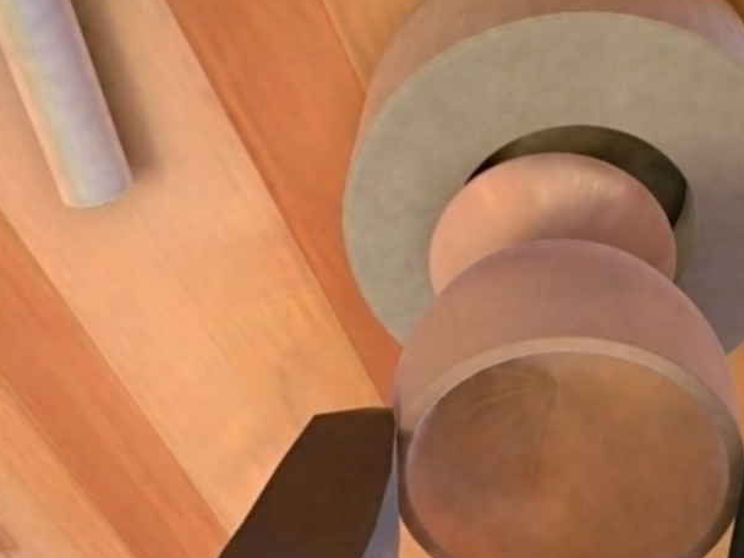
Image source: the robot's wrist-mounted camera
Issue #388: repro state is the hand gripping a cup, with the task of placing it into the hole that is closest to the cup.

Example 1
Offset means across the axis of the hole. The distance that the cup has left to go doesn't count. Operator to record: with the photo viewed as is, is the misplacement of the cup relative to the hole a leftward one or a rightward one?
Leftward
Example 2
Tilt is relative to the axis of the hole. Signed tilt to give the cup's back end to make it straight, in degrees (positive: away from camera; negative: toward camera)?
+4°
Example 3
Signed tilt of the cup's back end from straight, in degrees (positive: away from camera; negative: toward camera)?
-4°
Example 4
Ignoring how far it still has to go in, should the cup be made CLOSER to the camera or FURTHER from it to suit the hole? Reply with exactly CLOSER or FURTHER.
CLOSER
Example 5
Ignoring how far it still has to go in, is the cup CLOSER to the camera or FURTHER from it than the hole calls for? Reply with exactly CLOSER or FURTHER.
FURTHER
